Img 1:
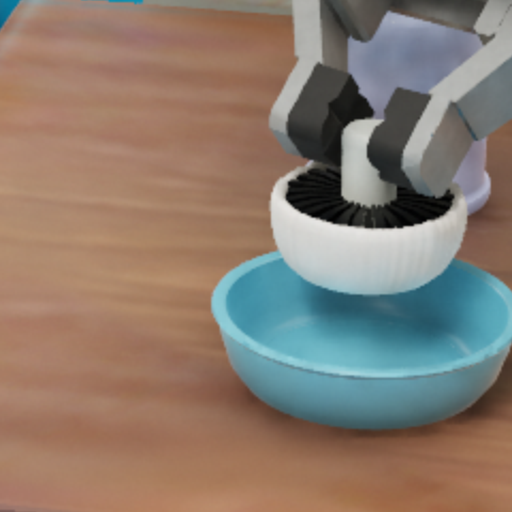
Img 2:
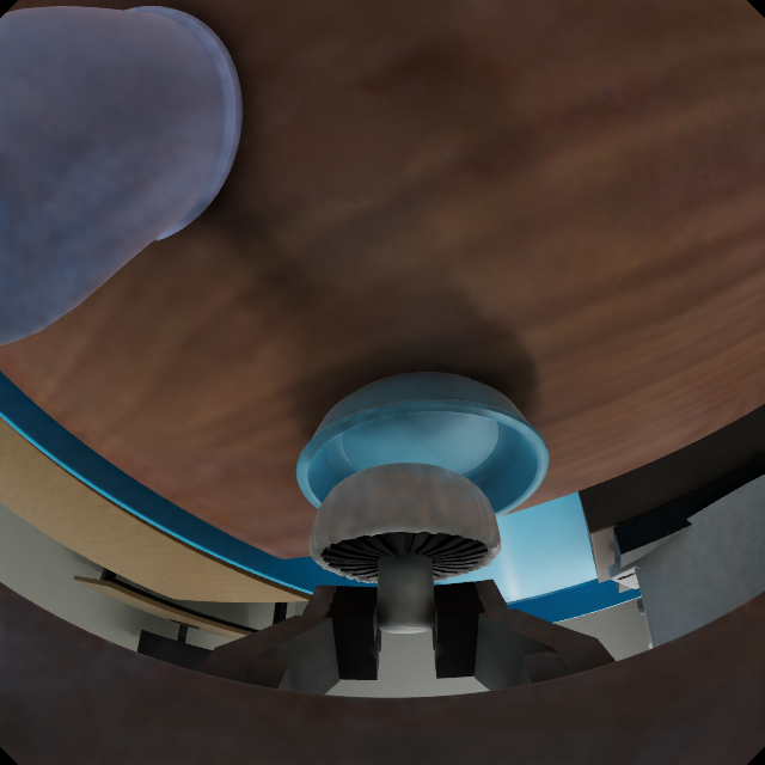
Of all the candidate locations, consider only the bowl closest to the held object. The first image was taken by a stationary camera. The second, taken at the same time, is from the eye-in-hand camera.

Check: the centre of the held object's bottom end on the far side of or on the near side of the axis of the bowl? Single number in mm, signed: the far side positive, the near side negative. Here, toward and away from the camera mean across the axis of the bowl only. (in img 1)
8.9
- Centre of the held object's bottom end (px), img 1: (364, 267)
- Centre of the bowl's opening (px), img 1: (367, 304)
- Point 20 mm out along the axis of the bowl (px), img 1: (371, 225)
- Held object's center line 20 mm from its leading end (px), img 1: (369, 188)
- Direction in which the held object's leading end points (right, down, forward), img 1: [-0.02, 0.90, 0.44]
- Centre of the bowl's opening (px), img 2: (423, 489)
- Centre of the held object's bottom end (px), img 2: (404, 494)
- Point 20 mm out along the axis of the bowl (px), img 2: (427, 554)
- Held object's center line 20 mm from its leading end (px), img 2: (405, 567)
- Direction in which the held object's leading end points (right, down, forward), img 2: [0.01, -0.70, 0.71]
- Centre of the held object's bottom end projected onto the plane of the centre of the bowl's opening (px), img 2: (403, 477)
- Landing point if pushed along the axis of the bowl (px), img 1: (363, 288)
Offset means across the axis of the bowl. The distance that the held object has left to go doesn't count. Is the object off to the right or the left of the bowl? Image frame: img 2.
It's off to the left.
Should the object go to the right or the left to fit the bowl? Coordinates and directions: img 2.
It should go to the right.
